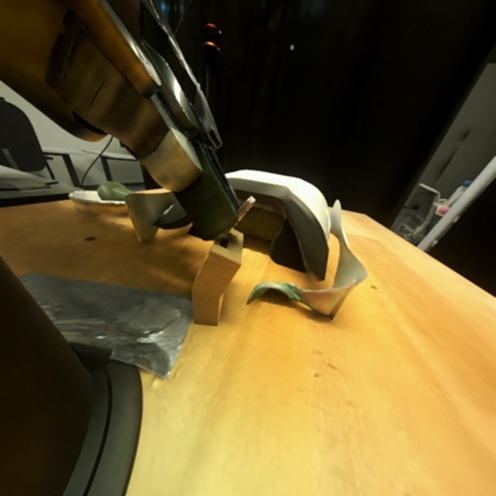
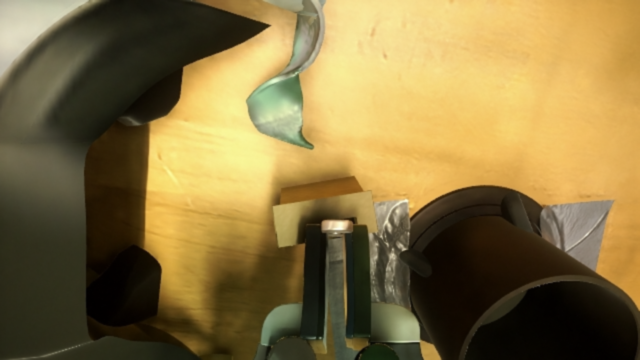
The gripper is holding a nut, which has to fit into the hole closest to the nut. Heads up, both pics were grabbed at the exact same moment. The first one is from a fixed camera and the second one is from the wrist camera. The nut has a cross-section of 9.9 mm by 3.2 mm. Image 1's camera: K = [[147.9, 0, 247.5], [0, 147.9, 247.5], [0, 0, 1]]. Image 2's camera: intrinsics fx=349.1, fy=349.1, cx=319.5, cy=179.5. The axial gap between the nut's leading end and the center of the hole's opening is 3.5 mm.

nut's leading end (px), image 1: (224, 233)
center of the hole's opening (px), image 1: (224, 242)
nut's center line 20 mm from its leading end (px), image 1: (248, 204)
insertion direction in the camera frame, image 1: [-0.50, 0.77, 0.40]
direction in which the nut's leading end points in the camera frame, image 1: [-0.64, 0.67, 0.37]
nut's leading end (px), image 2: (335, 232)
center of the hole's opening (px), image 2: (343, 224)
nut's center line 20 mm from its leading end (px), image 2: (337, 226)
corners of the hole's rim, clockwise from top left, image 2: (328, 221), (356, 216), (358, 227), (329, 232)
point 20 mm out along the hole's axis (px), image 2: (346, 228)
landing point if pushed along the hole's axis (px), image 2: (335, 231)
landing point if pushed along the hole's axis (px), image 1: (221, 238)

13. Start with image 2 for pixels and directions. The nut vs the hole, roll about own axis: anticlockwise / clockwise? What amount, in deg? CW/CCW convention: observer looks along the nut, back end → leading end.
clockwise, 10 degrees

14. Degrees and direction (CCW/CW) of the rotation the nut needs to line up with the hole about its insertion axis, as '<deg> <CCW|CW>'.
10 CCW

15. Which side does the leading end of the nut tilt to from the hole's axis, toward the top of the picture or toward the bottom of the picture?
down

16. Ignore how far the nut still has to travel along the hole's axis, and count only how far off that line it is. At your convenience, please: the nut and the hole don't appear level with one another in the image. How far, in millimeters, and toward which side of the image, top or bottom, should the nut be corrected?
Toward the top, 2.6 mm

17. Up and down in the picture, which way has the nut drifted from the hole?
Down
